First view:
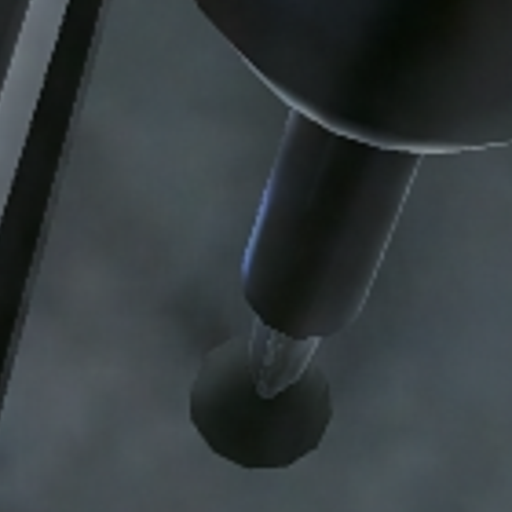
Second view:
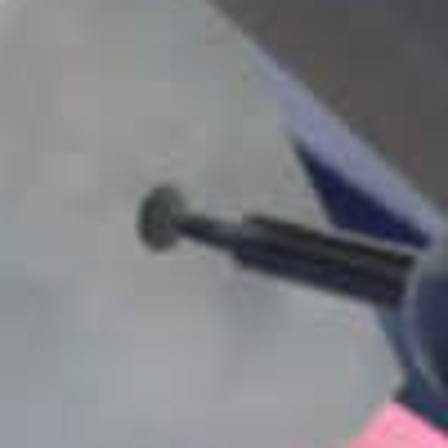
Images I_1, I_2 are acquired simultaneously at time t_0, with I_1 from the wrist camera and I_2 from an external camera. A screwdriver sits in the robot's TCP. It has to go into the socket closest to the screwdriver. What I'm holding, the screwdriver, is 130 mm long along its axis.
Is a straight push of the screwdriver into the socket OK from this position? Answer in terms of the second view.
Yes. It's lined up and straight, so push it straight in.
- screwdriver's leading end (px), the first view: (266, 389)
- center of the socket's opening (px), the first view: (260, 400)
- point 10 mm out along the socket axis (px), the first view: (300, 298)
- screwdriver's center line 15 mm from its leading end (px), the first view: (326, 220)
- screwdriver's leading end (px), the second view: (171, 221)
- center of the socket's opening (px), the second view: (164, 218)
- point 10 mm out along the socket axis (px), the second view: (243, 238)
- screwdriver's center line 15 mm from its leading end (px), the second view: (297, 253)
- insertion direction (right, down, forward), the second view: [-0.65, -0.28, 0.71]
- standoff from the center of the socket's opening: 1.1 mm
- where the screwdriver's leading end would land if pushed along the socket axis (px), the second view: (163, 219)
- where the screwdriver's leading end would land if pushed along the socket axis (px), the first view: (262, 399)

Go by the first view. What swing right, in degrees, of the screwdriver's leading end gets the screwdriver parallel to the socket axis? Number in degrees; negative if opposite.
-0.9
